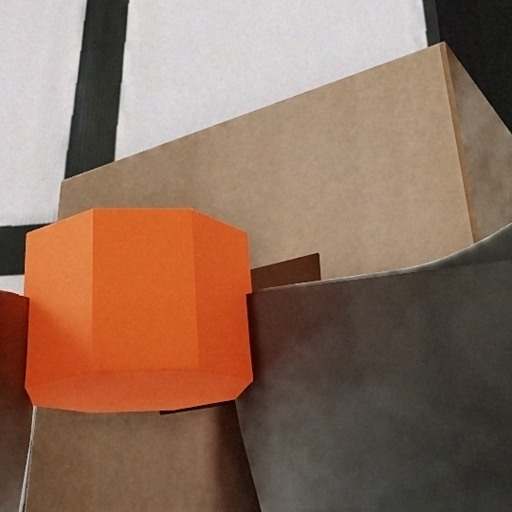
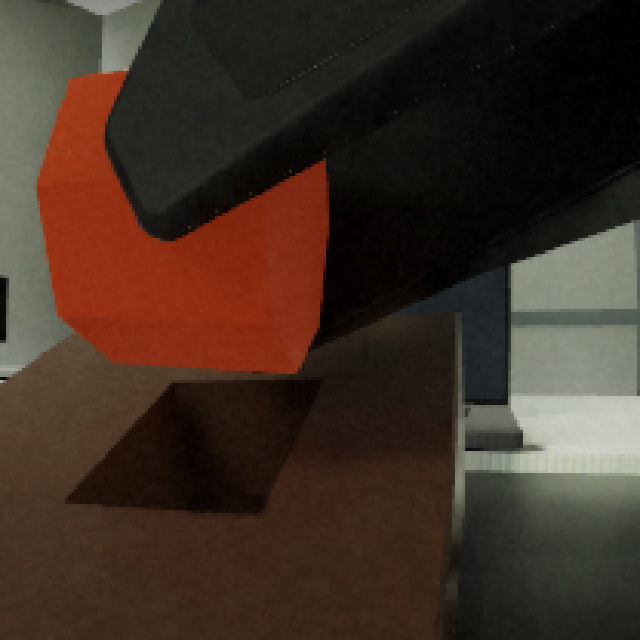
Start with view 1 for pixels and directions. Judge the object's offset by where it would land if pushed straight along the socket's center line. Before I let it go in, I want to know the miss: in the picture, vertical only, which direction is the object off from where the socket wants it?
Down

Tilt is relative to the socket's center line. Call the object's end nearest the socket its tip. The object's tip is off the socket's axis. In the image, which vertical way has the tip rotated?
Up

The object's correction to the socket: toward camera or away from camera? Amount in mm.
Away from camera, 2.2 mm.

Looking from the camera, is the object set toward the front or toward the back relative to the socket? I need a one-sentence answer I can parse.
It is set toward the front.

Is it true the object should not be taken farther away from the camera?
No
